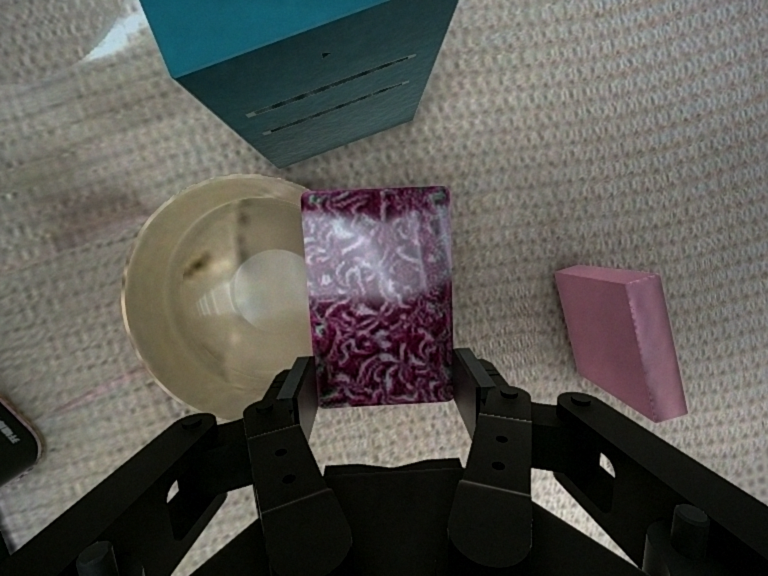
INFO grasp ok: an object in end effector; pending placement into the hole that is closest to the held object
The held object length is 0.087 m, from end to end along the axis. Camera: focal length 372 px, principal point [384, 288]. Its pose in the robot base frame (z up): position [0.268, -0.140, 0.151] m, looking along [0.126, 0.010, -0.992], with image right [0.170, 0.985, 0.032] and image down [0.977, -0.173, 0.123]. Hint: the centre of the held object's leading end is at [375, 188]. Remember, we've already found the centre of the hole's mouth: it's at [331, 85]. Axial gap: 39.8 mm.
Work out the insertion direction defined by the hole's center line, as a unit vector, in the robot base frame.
[-0.98, -0.18, 0.00]
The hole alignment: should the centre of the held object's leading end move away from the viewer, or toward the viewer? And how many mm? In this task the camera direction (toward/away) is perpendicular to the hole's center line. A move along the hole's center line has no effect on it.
toward, 0.4 mm
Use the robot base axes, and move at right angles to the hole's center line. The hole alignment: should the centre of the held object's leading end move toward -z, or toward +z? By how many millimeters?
+z, 0.3 mm
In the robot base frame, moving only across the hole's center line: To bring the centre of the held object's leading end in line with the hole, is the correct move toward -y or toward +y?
-y
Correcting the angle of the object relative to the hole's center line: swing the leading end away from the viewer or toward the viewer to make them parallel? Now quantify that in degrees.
0°
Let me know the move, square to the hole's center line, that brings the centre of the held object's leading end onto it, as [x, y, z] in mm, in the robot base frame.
[0.4, -2.4, 0.3]
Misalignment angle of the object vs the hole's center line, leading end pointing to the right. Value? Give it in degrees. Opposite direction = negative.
17
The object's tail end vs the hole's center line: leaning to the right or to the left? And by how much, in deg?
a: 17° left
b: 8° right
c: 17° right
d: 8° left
a
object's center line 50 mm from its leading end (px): [381, 317]
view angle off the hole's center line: 68°
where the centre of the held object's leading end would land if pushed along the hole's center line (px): [337, 83]
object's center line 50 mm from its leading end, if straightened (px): [419, 310]
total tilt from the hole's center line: 17°
